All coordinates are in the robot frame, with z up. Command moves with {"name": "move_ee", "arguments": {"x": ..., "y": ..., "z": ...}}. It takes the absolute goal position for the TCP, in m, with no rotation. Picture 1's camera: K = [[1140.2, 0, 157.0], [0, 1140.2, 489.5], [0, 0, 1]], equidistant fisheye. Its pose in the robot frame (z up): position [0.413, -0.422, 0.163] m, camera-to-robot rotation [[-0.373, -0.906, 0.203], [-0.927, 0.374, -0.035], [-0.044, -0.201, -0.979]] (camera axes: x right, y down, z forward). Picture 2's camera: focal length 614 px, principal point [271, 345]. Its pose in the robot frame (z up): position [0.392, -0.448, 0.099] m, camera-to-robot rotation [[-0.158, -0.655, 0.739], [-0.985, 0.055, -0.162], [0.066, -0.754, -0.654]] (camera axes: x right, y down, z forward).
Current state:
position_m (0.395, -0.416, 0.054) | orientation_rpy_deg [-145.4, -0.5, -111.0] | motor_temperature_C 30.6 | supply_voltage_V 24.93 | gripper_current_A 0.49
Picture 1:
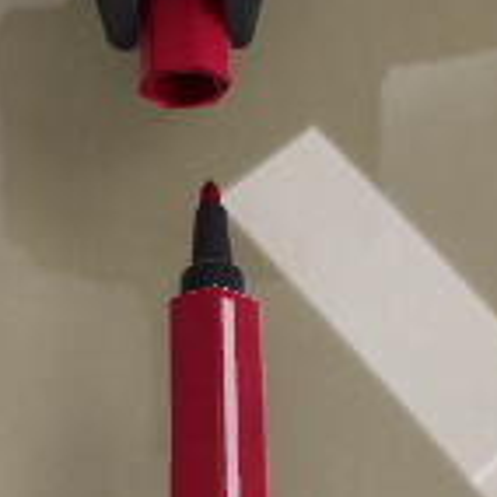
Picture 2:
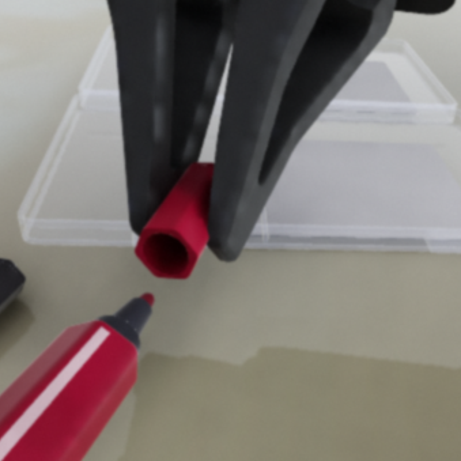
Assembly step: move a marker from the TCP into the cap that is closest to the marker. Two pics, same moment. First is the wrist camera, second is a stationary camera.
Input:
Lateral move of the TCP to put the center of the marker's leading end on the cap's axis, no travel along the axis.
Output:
{"name": "move_ee", "arguments": {"x": 0.396, "y": -0.413, "z": 0.052}}
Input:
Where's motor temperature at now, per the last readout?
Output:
30.6 C
